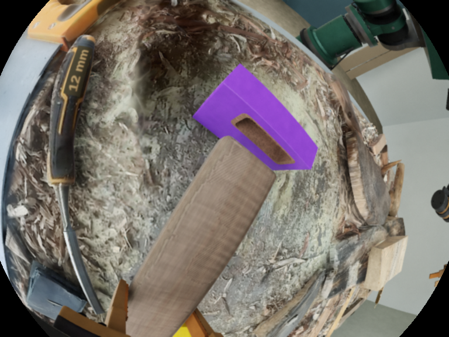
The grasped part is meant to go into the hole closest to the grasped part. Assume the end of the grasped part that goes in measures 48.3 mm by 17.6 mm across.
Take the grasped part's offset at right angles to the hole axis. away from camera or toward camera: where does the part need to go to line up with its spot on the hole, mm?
away from camera, 6.8 mm
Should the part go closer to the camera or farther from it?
Farther
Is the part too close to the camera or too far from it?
Too close
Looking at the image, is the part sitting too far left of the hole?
Yes
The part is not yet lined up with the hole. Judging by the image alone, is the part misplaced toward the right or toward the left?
Toward the left
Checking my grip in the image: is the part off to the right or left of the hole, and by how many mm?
Left, 4.3 mm
